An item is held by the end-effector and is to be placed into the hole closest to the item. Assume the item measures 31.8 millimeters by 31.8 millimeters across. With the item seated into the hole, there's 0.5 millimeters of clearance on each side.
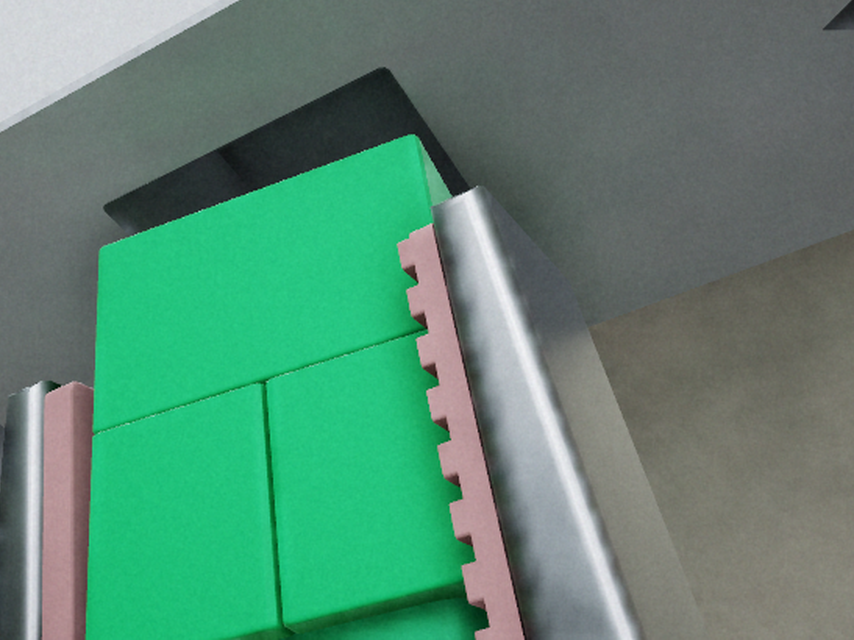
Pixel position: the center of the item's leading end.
x=322, y=279

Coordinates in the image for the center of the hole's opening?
x=326, y=247

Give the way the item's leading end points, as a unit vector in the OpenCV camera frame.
[-0.11, -0.81, 0.58]

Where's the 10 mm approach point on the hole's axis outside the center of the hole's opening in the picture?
x=325, y=318

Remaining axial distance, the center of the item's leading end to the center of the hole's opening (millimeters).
4.9 mm

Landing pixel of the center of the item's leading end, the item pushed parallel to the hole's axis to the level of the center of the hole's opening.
x=322, y=245

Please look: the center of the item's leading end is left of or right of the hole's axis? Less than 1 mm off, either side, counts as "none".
none

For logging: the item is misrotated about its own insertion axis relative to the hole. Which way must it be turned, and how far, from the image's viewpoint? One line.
counterclockwise 7 degrees

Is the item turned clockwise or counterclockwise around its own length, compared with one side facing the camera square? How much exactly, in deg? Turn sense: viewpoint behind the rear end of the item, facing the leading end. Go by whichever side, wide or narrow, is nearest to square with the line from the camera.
21° counterclockwise

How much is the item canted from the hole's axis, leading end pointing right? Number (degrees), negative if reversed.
-6

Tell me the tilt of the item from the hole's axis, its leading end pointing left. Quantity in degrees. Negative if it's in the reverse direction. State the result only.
+6

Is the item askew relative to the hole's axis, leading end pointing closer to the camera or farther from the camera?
closer

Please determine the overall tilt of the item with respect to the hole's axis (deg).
11
